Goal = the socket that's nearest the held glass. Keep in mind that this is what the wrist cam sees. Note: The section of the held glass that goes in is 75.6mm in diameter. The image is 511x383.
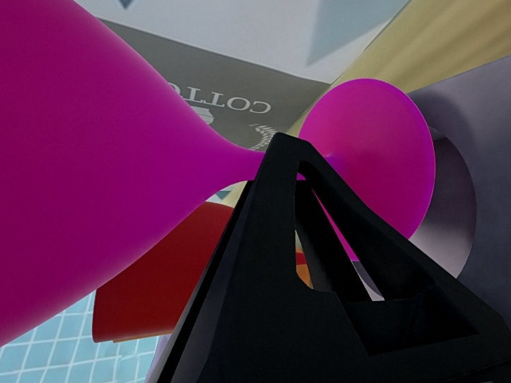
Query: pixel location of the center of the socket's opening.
(391, 208)
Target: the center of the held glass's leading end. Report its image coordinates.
(349, 169)
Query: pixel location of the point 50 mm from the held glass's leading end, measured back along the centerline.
(241, 165)
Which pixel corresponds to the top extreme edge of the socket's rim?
(401, 123)
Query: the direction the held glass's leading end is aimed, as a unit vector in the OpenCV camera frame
[0.75, 0.02, 0.67]
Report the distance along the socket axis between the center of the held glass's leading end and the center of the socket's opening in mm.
23.1 mm
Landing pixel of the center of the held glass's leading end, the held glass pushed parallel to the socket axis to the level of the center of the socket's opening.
(389, 176)
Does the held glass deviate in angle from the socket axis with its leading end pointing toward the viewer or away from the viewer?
Away
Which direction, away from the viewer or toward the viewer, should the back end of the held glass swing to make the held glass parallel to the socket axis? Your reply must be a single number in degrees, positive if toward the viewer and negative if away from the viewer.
-14
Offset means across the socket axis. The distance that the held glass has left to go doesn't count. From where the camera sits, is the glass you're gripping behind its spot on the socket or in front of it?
Behind
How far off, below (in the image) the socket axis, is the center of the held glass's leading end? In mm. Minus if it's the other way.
-14.7
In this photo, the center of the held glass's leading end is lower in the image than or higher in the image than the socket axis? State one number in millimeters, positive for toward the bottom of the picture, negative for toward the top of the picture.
-14.7
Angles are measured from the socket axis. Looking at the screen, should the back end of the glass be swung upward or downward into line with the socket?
upward
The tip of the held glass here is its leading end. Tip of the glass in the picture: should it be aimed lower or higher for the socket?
lower
